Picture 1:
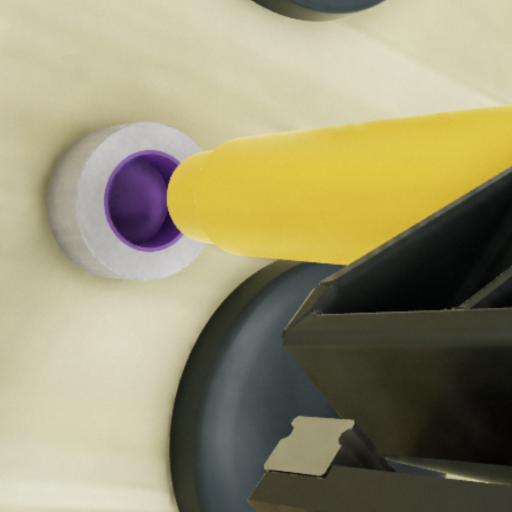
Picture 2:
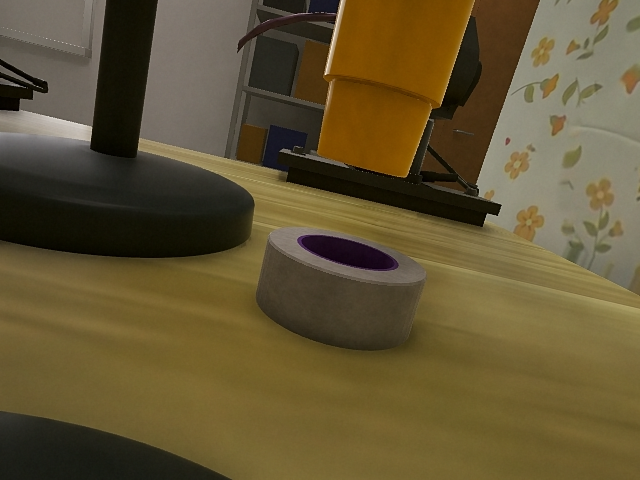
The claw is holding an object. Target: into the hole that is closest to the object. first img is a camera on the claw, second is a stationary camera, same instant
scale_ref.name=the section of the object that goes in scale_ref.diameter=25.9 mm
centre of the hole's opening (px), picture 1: (151, 200)
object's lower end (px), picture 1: (206, 196)
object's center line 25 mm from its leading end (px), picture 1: (260, 196)
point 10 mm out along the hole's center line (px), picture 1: (170, 200)
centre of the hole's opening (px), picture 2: (347, 251)
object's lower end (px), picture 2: (361, 166)
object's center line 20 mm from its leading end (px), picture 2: (382, 88)
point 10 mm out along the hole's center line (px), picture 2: (356, 216)
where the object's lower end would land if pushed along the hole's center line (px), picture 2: (339, 250)
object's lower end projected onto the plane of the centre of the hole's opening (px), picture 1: (159, 198)
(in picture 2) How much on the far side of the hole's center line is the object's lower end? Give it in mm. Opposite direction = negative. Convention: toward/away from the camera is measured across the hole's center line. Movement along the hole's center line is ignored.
-1.6
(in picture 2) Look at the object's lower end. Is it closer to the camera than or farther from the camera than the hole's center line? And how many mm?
1.6 mm closer
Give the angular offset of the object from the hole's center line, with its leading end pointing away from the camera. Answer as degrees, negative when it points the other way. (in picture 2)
-0.8
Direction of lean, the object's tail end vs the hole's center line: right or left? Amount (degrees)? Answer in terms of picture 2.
0.8° right
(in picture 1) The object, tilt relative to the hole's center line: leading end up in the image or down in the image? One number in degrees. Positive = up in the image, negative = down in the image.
0.4
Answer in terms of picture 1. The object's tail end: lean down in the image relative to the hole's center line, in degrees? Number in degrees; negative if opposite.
0.4
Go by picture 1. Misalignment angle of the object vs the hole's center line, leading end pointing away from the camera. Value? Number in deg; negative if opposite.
1.0
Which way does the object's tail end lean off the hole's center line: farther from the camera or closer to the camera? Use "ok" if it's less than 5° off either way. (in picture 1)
ok
